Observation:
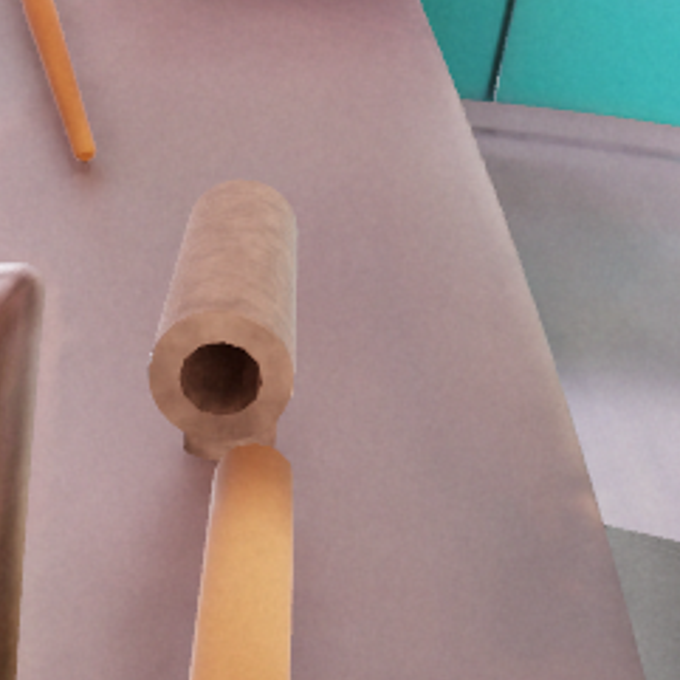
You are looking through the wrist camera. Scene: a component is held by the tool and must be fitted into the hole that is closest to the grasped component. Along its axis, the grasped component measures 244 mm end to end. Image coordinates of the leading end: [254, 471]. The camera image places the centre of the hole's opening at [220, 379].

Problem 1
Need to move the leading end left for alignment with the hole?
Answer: yes
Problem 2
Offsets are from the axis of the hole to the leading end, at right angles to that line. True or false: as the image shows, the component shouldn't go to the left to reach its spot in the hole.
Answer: False
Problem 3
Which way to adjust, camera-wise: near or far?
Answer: Near.
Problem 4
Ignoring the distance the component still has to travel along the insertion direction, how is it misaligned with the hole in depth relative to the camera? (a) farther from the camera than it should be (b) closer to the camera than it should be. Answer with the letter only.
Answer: a
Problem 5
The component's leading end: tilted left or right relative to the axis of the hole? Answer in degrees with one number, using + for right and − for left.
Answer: 0
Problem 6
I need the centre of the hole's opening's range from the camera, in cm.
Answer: 11.7 cm
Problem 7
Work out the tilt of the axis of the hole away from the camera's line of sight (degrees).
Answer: 25 deg
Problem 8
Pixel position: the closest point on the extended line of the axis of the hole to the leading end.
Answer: [213, 427]
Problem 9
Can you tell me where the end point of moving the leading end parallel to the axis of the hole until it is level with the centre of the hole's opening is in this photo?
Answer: [258, 420]
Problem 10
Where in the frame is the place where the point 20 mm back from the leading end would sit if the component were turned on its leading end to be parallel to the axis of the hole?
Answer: [244, 598]
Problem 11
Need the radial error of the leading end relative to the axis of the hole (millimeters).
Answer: 5.7 mm
